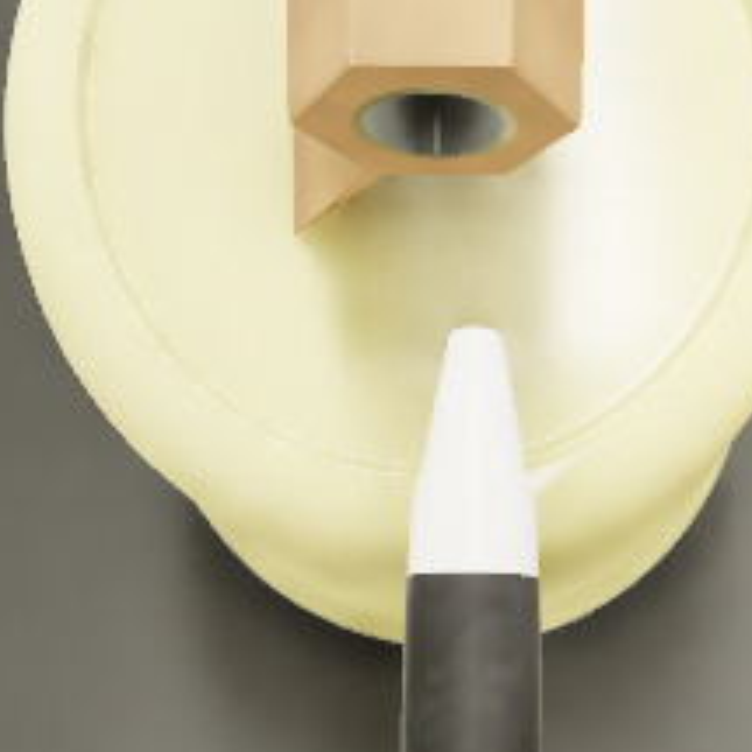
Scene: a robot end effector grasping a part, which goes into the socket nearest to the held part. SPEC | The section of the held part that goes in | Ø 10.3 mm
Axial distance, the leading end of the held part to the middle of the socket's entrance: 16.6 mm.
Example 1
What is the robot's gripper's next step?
Shift the part 3.2 mm left and 3.3 mm to the far side. Then slide it straight in.

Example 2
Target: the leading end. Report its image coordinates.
[475, 333]

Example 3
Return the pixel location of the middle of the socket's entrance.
[435, 125]

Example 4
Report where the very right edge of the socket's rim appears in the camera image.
[505, 127]

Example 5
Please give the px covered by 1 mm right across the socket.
12.7

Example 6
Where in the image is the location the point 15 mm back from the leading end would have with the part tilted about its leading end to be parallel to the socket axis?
[473, 530]

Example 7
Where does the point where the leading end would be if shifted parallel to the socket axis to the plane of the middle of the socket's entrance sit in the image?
[476, 107]

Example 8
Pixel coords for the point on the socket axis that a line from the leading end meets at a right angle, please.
[434, 344]
